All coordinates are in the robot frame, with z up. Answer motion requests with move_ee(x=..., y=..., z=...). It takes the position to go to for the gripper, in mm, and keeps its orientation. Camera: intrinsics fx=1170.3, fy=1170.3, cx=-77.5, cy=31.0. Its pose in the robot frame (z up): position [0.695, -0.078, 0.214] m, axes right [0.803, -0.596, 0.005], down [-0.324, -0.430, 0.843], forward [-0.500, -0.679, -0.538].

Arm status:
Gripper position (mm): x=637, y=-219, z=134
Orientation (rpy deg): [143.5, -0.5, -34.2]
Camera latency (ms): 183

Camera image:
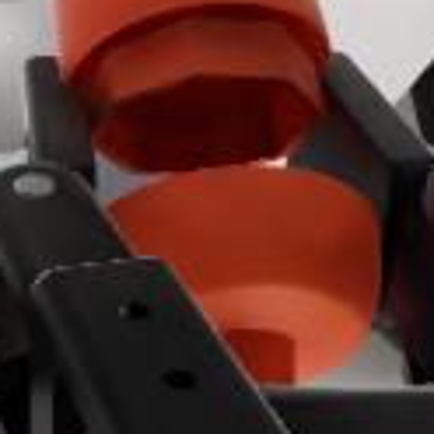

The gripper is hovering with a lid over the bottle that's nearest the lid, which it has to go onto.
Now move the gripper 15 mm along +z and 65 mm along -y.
move_ee(x=637, y=-284, z=149)
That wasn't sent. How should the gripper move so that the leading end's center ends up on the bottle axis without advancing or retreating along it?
move_ee(x=637, y=-219, z=134)
